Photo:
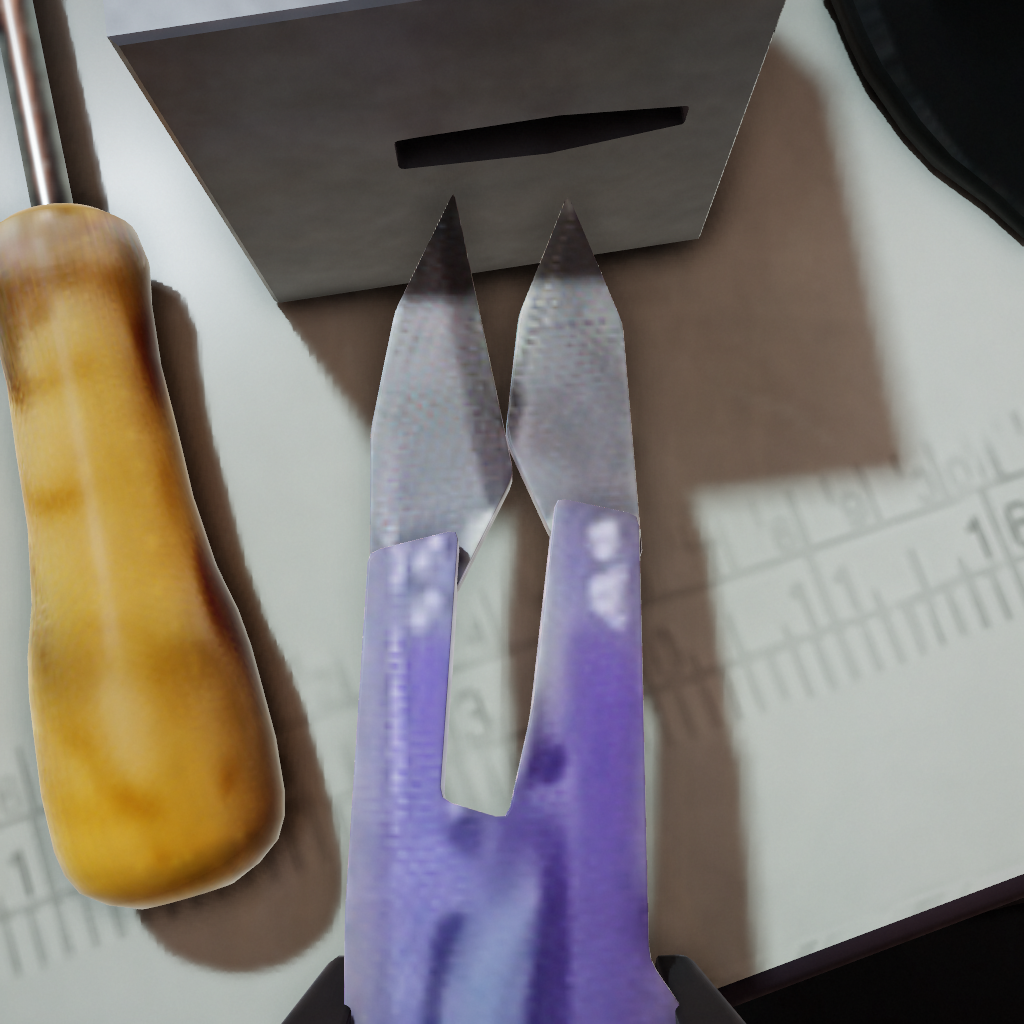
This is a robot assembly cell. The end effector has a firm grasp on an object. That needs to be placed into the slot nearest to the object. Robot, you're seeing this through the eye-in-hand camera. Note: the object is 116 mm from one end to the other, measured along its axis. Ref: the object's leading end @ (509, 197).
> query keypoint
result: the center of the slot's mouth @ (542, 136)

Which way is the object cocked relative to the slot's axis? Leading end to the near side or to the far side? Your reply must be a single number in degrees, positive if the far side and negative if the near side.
10
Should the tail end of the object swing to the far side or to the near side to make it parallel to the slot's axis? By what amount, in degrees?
Far side, 10°
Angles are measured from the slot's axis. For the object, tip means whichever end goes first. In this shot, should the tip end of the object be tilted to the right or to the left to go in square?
It should be tilted to the left.
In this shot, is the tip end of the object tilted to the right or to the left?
It's tilted to the right.
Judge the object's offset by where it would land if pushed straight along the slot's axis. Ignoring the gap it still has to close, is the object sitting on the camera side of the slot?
No
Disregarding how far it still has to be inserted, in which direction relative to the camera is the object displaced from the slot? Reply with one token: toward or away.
away
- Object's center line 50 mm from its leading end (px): (499, 661)
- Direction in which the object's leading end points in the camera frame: [0.02, -0.95, 0.32]
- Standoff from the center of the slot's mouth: 3.6 mm
